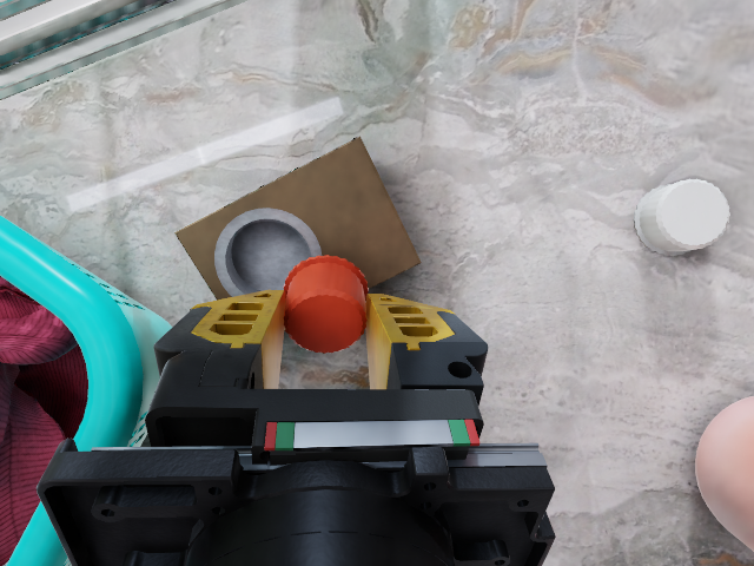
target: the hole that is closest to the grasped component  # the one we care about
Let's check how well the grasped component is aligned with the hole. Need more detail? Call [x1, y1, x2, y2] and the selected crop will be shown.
[190, 80, 480, 370]
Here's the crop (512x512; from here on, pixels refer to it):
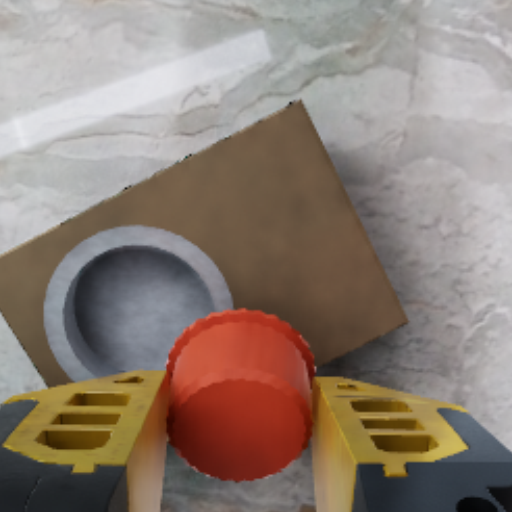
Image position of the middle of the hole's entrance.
(140, 319)
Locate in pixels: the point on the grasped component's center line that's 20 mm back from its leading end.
(240, 429)
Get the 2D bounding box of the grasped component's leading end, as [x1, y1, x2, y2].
[166, 308, 314, 429]
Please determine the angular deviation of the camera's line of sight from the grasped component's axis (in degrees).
36°
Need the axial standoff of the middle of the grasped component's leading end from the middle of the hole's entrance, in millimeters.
17.3 mm
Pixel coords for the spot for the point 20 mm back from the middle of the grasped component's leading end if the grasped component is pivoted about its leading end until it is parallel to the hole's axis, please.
(239, 401)
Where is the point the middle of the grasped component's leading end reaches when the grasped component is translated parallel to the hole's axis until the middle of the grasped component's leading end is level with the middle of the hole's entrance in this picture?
(242, 350)
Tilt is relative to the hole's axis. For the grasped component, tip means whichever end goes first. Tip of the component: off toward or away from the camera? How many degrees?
Toward, 18°
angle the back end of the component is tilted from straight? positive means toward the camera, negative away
-18°
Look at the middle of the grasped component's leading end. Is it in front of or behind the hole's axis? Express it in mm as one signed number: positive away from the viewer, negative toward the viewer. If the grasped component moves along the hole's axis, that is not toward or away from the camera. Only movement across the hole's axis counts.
0.8
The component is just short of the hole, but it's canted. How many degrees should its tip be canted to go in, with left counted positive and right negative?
-5°
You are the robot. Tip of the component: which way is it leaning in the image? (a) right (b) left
b
